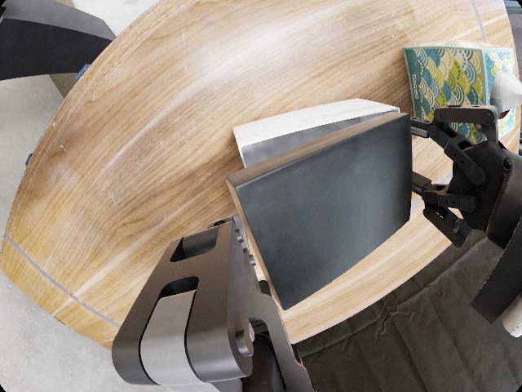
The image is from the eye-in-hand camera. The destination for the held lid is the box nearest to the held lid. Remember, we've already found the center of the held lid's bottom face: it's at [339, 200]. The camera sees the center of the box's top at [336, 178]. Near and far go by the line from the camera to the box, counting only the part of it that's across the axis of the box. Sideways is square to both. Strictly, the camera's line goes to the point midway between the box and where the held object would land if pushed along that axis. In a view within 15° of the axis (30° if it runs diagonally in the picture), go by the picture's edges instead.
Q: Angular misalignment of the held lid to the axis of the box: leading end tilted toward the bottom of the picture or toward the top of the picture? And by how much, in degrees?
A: down, 16 deg
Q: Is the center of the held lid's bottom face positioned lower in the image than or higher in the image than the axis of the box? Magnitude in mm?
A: lower, 11.8 mm
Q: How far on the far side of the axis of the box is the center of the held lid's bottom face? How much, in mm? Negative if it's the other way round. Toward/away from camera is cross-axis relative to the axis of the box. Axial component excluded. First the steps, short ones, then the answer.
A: Leading end at [339, 200], box at [336, 178]
Gap along the axis ≈ 29.9 mm
Pushed straight on, it lands at [325, 185]
Its miss has a component of 3.2 px nearer to the camera
Scale that way ≈ 0.86 px/mm
Offset = 3.2 / 0.86 = 3.7 mm
Final answer: -3.7
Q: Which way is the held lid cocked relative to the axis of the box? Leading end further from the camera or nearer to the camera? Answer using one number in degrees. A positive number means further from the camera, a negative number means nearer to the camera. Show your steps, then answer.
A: Leading end at [339, 200]
20 mm back along its center line: [356, 209]
If it were straight, that would be at [350, 214]
The difference has a component of 1.4 px further from the camera
At about 0.9 px/mm, that's 1.4 / 0.9 = 1.6 mm
Its rear end leans asin(1.6 / 20) = 5° that way, so its leading end points nearer to the camera
Final answer: -5
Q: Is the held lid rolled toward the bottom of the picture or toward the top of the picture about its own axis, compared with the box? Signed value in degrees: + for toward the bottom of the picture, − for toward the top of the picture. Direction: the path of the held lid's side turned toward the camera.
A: 1
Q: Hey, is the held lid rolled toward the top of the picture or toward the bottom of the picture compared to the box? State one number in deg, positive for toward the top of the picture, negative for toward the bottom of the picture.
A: -1
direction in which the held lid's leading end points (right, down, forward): [-0.39, -0.31, 0.87]
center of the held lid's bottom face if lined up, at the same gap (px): [351, 193]
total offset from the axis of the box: 12.4 mm
